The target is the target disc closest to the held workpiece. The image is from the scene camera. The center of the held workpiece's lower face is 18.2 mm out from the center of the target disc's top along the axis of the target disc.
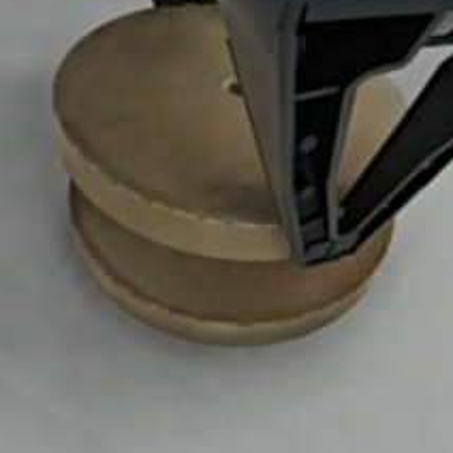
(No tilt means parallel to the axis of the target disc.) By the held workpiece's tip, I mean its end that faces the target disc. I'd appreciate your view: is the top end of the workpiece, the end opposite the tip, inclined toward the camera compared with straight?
No
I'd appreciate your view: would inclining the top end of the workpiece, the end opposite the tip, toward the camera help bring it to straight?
Yes
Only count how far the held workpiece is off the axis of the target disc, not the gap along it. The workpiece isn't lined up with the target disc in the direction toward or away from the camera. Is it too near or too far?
Too far
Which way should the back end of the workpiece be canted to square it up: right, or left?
It should be canted left.
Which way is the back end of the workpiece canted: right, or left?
It's canted right.
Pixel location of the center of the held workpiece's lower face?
[232, 122]
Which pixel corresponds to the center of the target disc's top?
[234, 181]
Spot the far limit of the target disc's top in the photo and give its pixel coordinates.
[244, 84]
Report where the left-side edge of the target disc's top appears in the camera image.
[73, 162]
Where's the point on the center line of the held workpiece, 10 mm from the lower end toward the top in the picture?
[238, 91]
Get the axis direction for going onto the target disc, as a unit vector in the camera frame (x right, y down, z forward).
[-0.08, 0.79, 0.61]
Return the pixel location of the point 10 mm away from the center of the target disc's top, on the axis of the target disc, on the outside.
[237, 154]
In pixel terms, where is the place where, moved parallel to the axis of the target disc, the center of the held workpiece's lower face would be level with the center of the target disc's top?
[227, 172]
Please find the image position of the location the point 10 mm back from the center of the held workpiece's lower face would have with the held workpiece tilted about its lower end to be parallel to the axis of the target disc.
[235, 91]
